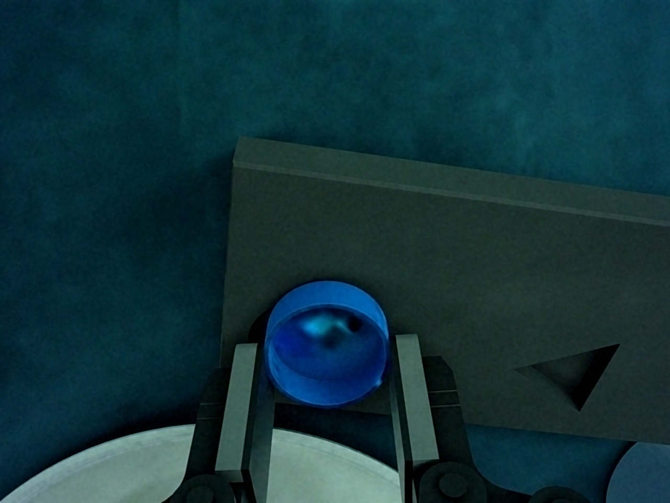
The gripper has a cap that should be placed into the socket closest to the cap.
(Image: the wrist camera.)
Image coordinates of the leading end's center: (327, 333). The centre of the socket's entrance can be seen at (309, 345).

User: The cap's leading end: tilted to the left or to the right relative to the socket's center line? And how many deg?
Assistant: 1° left
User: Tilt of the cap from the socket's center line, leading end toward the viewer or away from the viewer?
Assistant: Away
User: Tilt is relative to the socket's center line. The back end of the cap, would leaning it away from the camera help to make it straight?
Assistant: Yes
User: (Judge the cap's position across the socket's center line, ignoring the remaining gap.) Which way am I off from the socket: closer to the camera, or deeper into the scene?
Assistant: Closer to the camera.
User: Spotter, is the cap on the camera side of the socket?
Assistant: Yes
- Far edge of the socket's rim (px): (308, 386)
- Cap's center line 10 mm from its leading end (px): (327, 356)
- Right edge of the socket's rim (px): (371, 348)
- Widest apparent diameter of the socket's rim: 124 px
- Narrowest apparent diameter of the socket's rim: 86 px
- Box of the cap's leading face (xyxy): [267, 280, 387, 381]
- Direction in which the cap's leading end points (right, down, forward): [-0.01, -0.44, 0.90]
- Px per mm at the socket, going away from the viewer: 2.6
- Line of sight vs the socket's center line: 46°
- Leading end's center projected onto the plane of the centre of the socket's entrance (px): (327, 318)
